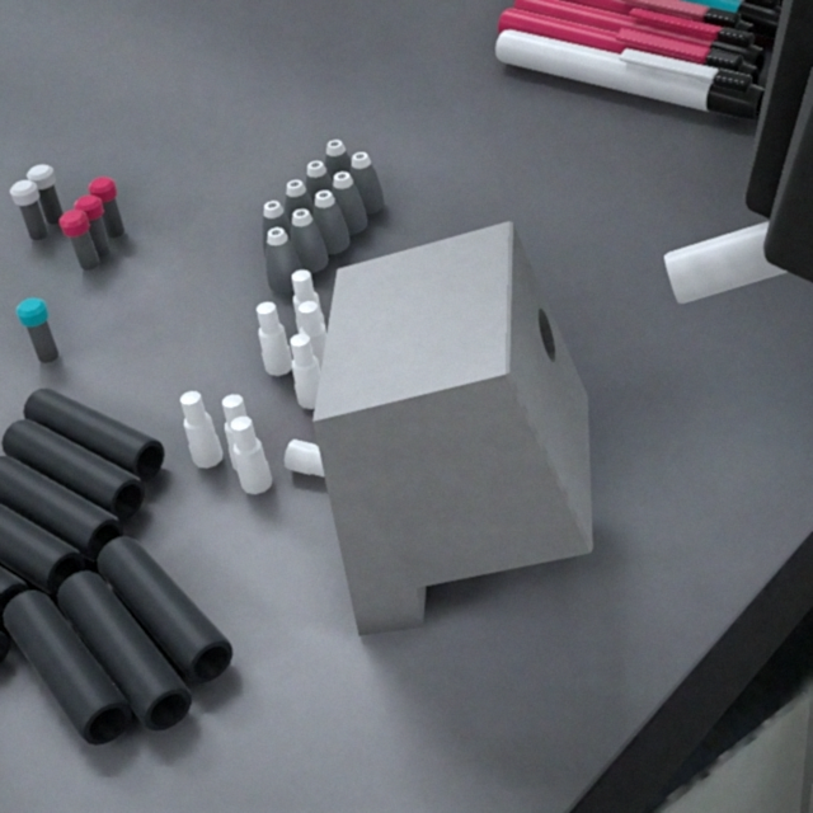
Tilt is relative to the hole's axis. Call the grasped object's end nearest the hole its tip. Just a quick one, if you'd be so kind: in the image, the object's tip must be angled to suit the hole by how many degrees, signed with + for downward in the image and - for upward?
-3°

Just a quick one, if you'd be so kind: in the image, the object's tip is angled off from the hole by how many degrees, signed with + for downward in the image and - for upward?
+3°

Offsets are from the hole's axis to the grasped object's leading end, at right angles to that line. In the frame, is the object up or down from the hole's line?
It's up from the line in the frame.

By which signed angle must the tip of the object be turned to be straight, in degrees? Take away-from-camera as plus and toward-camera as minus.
+3°

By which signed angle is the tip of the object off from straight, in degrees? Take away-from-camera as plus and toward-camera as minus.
-3°

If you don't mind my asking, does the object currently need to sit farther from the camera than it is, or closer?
closer

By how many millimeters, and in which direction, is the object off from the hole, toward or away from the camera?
7 mm away from the camera

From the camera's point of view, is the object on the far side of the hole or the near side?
The far side
